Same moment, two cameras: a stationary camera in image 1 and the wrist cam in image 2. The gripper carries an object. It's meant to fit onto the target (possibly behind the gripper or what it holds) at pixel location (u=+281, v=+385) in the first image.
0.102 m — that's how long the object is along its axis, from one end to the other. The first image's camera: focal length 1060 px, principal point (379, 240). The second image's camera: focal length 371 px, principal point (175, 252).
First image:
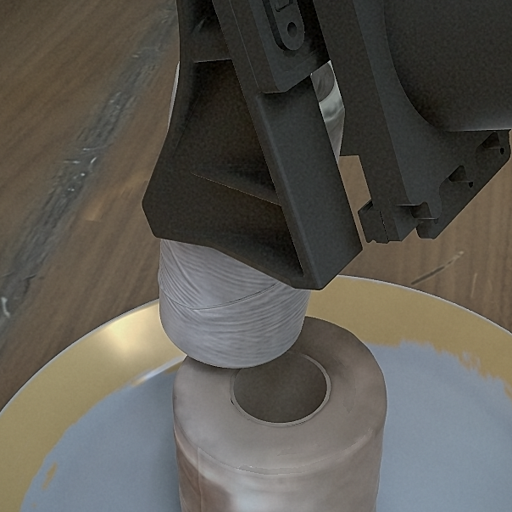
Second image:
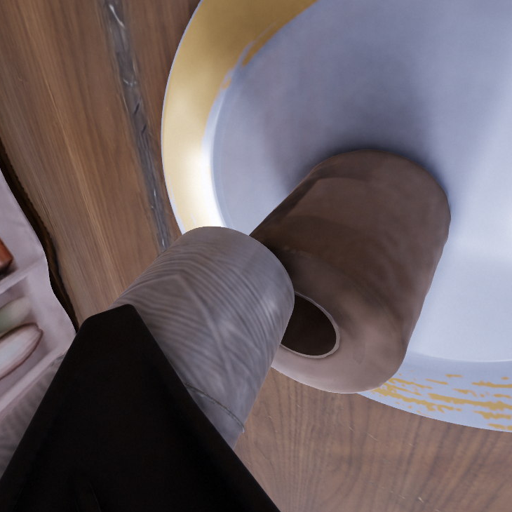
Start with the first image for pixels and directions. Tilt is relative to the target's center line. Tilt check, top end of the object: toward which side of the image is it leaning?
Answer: Right
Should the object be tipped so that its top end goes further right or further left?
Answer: left
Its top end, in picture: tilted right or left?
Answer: right
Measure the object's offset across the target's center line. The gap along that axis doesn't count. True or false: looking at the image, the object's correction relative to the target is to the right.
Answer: True
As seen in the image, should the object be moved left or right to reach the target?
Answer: Right
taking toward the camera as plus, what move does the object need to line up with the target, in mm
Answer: +24.9 mm
